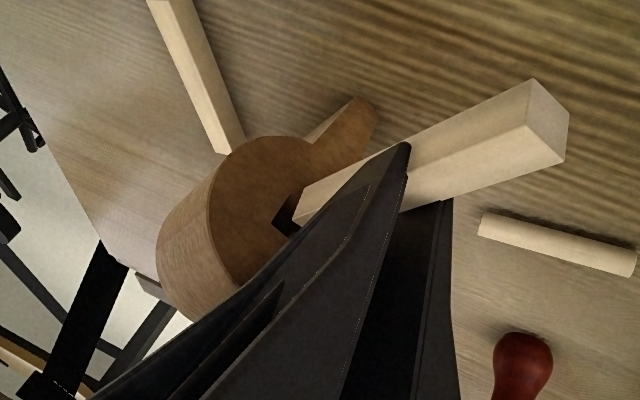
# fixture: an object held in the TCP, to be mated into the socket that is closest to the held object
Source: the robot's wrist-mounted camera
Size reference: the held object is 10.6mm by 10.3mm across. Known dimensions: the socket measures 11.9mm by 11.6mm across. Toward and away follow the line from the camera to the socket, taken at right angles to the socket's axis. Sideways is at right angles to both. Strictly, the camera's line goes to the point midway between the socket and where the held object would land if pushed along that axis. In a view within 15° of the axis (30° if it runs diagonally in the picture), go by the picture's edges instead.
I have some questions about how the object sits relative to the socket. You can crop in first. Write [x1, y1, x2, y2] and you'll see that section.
[240, 170, 360, 290]
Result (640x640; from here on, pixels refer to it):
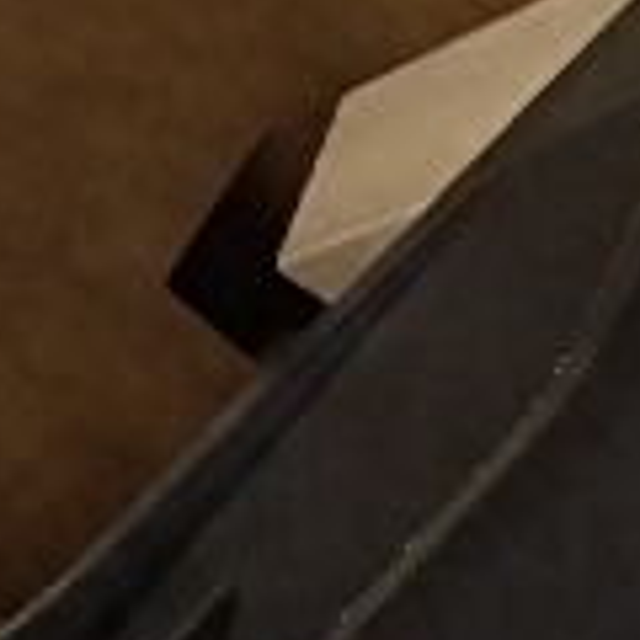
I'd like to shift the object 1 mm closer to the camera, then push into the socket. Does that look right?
No. Swing the object's back end 4° up in the image, pivoting on its leading end. Twist it 11° clockwise, as seen from its back end. Then make that move, and guide it straight in.
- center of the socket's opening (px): (302,270)
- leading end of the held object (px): (388,231)
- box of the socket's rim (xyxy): [161, 117, 435, 427]
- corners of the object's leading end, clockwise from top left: (342,90), (499,194), (434,373), (270,269)
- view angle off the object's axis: 36°
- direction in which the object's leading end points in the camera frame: [-0.56, 0.24, 0.79]
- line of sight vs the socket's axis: 33°
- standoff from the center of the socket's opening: 8 mm
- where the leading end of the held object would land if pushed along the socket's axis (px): (314,271)
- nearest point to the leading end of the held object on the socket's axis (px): (377,229)
